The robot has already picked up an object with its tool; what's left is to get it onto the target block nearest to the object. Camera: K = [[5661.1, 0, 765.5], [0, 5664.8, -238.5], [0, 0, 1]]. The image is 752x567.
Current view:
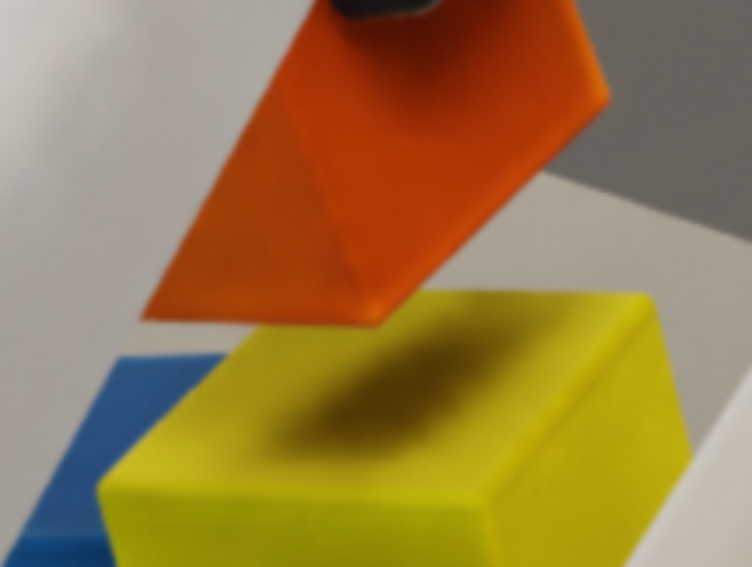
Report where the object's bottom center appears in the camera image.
(344, 211)

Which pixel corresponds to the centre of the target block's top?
(379, 380)

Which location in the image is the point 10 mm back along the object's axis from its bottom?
(295, 86)

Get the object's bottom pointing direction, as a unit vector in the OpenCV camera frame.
[0.31, 0.88, 0.36]

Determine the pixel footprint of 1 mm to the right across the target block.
14.4

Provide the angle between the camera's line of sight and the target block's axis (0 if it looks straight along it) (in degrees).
65.5°

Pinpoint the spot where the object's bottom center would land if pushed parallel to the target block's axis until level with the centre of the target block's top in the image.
(383, 378)

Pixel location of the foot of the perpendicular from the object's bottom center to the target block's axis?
(340, 212)

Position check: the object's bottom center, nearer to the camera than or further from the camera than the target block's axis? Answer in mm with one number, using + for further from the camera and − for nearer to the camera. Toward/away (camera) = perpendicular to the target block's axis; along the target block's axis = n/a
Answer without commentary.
0

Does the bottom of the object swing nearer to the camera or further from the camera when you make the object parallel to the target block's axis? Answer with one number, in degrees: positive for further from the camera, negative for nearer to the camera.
-1.2

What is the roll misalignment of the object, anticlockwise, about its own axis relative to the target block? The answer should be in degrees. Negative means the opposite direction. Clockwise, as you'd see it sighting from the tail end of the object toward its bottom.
-9.5

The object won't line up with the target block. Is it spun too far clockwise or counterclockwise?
It's spun 9.5° too far clockwise.

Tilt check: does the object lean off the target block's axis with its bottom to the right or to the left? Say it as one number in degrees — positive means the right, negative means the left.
7.5

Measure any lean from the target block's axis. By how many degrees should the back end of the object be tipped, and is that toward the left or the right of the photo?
7.5°, toward the right.
